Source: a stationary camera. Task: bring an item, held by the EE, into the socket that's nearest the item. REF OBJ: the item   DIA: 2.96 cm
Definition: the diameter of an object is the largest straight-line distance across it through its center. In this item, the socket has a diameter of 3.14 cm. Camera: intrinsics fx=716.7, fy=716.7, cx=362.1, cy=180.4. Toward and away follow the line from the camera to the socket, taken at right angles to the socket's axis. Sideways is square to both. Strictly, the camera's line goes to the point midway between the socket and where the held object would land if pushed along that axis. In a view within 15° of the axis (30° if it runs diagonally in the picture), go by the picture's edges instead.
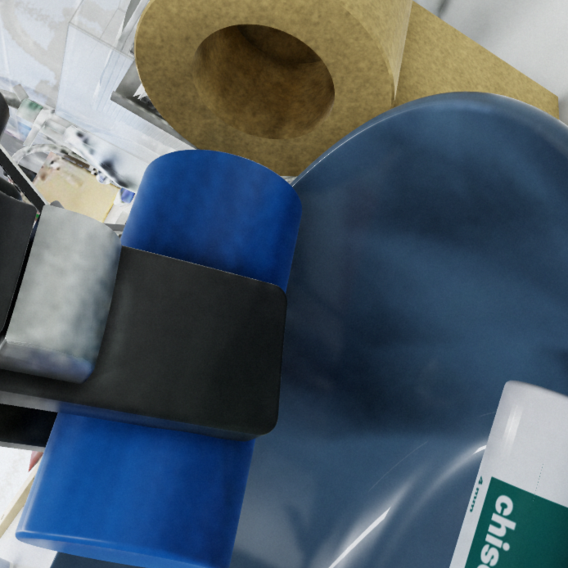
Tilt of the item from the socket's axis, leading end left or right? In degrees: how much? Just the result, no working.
4 degrees left
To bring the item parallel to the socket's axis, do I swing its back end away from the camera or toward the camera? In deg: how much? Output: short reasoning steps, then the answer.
If it were straight, the item would be seen about 51° from end-on
It's seen about 60° from end-on
Its back end leans 60 - 51 = 9° away from the camera, so its leading end points toward the camera
Answer: 9 degrees toward
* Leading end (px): (224, 194)
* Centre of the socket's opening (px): (263, 85)
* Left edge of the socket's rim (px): (193, 58)
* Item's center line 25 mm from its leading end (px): (189, 320)
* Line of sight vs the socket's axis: 42 degrees
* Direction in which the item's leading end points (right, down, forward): [0.13, -0.83, 0.55]
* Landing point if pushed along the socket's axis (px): (265, 86)
